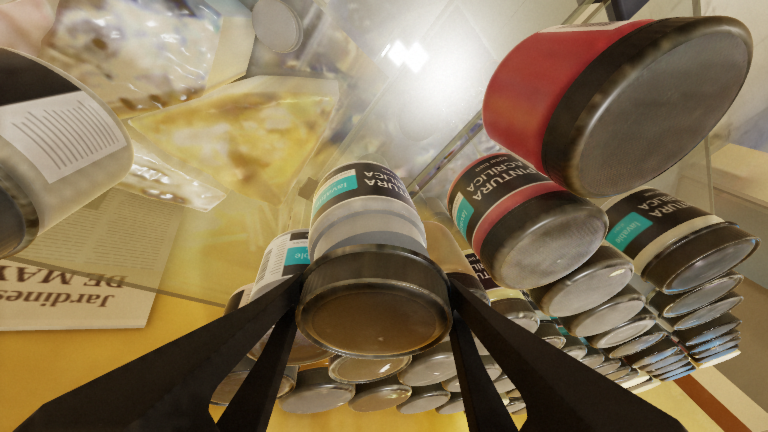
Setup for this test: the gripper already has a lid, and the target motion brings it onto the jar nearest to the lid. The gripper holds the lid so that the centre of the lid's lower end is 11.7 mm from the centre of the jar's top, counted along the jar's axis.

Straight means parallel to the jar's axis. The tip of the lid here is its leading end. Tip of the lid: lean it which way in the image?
Left

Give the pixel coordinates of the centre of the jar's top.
(373, 275)

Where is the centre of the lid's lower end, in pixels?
(375, 296)

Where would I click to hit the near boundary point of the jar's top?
(366, 231)

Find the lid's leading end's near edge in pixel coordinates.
(366, 243)

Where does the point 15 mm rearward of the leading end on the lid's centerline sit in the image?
(374, 327)

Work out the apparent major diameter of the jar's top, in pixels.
119 px

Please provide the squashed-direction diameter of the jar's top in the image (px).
76 px

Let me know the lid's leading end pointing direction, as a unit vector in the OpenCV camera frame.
[0.01, -0.61, 0.79]

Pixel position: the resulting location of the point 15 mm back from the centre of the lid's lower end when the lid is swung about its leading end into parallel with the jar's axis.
(380, 326)

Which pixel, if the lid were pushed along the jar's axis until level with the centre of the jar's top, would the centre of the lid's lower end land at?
(372, 276)
